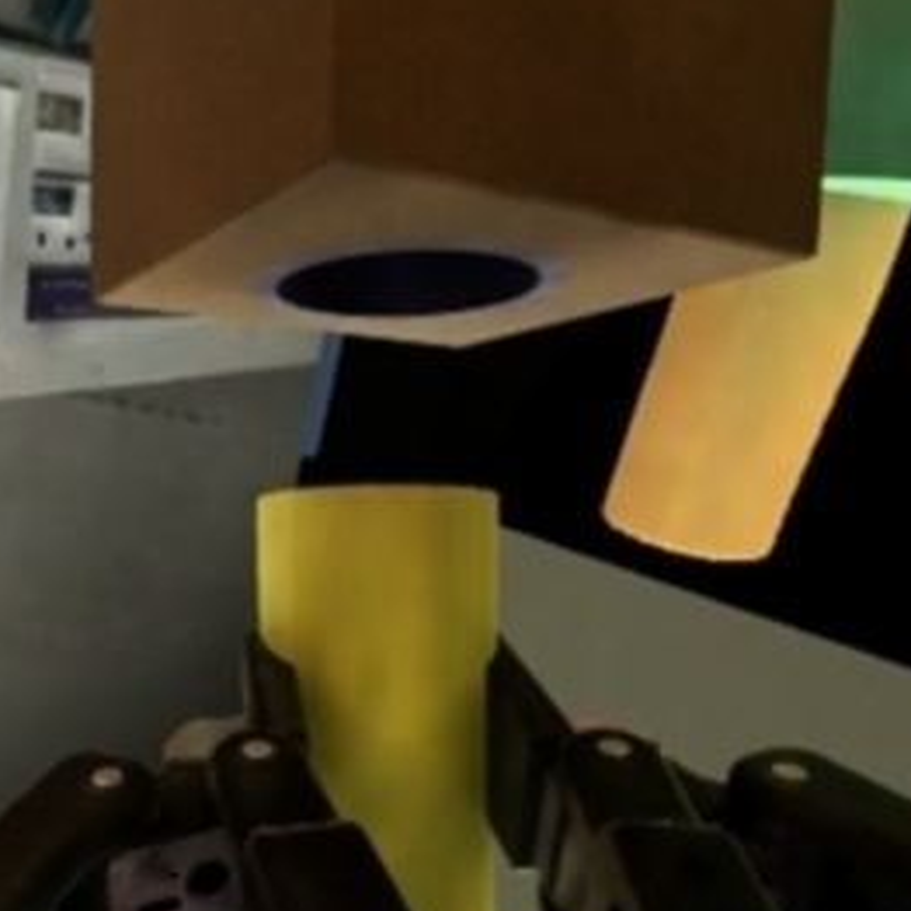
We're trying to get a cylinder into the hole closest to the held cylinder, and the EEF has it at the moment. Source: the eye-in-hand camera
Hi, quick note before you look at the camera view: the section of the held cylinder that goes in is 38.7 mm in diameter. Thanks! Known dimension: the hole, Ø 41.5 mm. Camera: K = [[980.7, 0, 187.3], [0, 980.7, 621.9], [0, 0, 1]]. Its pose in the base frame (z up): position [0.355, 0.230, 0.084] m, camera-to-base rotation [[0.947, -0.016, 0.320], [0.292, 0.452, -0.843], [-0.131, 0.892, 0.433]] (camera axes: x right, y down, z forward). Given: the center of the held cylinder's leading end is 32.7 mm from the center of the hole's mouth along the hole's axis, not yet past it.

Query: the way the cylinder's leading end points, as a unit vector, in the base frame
[0.01, -0.42, -0.91]

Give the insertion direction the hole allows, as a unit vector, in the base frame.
[0.00, -0.37, -0.93]

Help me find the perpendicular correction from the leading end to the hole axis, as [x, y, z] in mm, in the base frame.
[3.1, 2.0, -0.8]

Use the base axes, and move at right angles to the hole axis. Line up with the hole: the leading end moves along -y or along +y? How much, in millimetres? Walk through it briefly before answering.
Move right ≈ 3.8 mm, along [0.87, 0.46, -0.19]
Move to the far side ≈ -0.3 mm, along [0.50, -0.80, 0.32]
y: 3.8 × 0.46 + -0.3 × -0.8 = 2.0 mm
Answer: 2.0 mm +y

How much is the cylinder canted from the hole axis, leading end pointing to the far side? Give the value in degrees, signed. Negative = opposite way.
3

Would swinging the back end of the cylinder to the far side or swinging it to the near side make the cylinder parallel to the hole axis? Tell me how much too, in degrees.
3° to the far side

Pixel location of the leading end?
(375, 496)

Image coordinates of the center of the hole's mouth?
(405, 288)

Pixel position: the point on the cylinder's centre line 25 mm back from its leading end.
(373, 650)

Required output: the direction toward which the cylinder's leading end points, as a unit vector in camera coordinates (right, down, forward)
[0.00, -1.00, -0.04]

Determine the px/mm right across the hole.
6.5

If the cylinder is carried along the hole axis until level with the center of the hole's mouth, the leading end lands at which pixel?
(381, 289)
